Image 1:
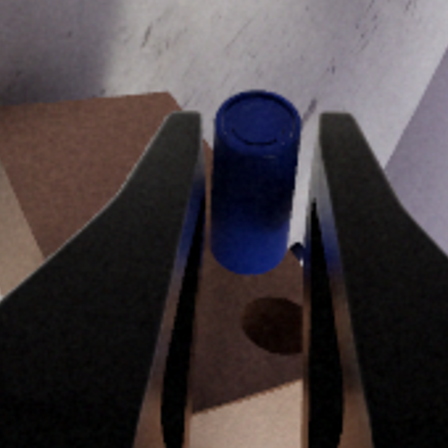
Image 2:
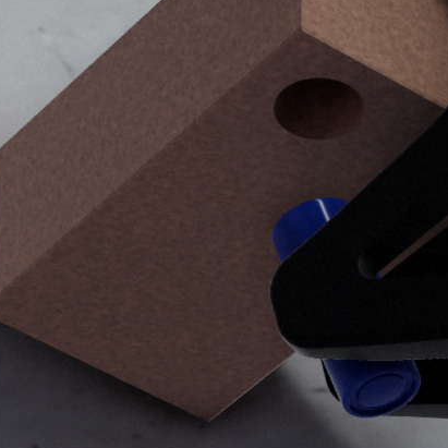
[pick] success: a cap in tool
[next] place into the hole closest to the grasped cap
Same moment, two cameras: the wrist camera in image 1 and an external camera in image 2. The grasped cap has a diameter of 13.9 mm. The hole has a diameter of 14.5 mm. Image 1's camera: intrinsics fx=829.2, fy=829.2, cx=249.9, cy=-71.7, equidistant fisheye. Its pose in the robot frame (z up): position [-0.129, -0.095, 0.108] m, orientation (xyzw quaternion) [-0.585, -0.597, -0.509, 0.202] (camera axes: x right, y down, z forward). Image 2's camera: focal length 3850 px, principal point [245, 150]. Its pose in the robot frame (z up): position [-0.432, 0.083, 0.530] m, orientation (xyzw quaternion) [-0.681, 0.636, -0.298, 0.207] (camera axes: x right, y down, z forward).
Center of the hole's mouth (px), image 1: [278, 325]
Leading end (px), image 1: [248, 242]
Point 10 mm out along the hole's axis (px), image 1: [293, 289]
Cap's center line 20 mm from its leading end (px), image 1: [253, 177]
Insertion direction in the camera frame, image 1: [-0.23, 0.91, 0.35]
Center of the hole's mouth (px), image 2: [319, 109]
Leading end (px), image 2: [312, 225]
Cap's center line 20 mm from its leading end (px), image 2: [353, 322]
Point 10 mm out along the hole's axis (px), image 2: [319, 155]
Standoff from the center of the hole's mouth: 15.4 mm
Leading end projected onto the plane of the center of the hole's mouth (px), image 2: [312, 153]
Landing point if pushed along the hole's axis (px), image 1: [229, 298]
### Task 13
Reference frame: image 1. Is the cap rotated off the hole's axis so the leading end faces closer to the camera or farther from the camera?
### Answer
Farther
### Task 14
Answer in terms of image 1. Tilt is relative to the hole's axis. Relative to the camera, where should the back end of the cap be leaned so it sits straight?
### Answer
Away from the camera
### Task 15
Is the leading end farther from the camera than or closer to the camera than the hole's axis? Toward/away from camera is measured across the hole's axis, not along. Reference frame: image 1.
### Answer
Farther
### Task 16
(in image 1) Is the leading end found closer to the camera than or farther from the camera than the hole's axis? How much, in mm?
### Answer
2.3 mm farther
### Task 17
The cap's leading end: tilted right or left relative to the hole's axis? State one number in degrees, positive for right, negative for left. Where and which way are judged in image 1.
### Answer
6
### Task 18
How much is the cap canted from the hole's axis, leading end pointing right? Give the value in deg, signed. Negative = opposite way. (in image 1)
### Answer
6
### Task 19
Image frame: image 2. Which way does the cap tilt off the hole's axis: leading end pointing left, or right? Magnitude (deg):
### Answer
19 degrees left
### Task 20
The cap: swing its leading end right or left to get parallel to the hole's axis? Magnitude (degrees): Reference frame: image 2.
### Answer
19 degrees right
